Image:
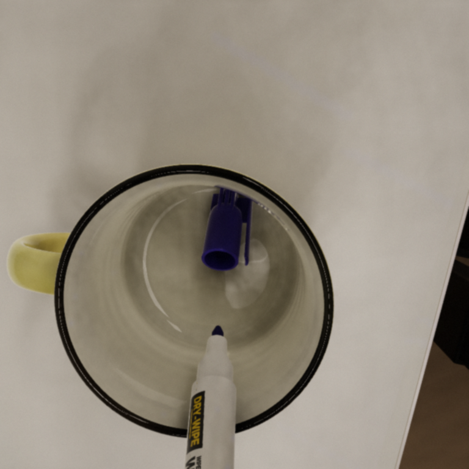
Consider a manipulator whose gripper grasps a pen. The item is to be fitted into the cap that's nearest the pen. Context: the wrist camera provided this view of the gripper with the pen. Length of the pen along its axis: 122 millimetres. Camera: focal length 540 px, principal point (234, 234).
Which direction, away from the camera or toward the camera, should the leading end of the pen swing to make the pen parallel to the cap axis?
Toward

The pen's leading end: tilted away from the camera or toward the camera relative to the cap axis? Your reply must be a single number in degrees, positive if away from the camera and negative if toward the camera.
14

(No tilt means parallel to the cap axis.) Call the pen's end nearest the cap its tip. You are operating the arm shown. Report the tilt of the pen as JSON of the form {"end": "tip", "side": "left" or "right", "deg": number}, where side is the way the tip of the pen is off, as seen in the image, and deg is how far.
{"end": "tip", "side": "left", "deg": 3}

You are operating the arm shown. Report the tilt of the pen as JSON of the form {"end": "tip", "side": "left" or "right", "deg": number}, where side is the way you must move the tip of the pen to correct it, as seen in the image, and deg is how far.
{"end": "tip", "side": "right", "deg": 3}

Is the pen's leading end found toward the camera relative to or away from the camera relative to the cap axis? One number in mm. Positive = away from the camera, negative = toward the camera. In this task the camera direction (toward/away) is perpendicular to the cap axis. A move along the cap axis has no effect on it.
-3.4

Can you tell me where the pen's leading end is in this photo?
(218, 326)

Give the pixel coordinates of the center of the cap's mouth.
(219, 260)

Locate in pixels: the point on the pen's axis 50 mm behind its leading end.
(210, 448)

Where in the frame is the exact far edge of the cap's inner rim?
(218, 269)

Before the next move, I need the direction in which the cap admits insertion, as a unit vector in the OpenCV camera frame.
[0.10, -0.78, 0.62]

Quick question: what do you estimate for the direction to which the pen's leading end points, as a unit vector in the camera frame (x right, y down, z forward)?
[0.02, -0.61, 0.79]

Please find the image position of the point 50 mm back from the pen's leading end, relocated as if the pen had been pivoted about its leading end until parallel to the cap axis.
(200, 463)

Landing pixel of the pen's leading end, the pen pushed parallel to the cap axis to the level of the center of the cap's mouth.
(227, 256)
